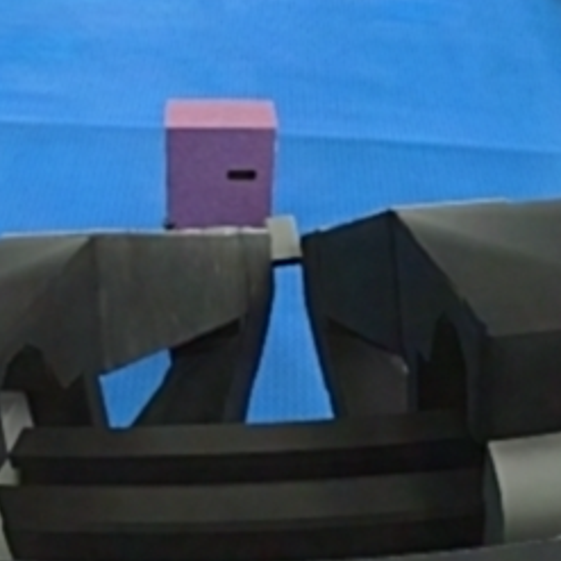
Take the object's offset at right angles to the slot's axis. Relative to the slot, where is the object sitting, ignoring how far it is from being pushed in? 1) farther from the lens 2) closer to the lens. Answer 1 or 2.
2
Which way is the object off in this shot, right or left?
It's off to the right.
